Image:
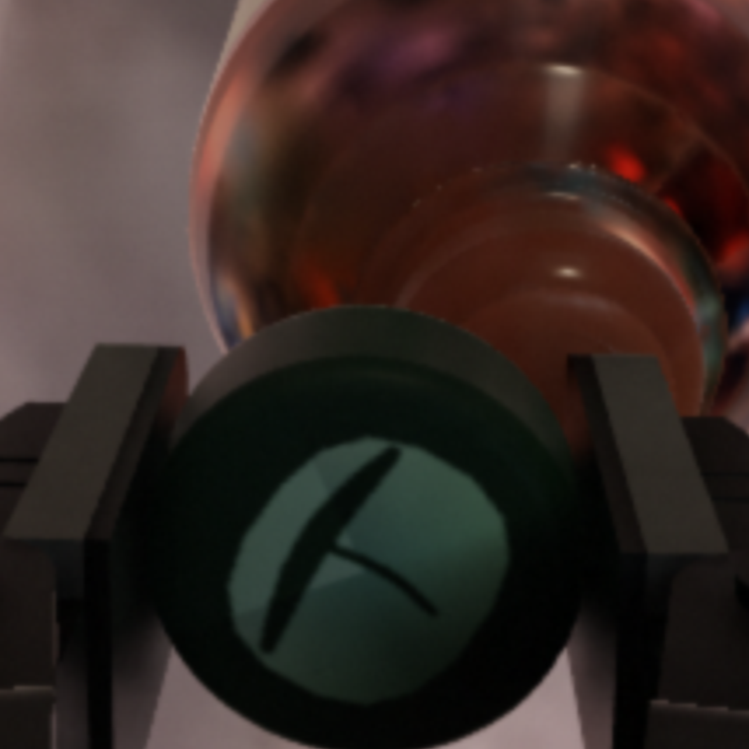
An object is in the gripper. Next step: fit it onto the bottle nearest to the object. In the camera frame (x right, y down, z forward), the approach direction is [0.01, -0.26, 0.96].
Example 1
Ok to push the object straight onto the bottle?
No. Swing the object's tail end 4° to the far side, pivoting on its leading end. Shift the object 14.2 mm right. Then push it straight on.
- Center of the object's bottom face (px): (373,485)
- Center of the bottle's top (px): (550,410)
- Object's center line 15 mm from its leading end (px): (370,572)
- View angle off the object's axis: 23°
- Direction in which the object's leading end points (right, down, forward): [0.01, -0.20, 0.98]
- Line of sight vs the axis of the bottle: 25°
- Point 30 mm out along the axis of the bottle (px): (587,603)
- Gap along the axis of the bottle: 7.2 mm
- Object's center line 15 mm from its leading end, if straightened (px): (371,584)
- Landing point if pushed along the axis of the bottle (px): (374,444)
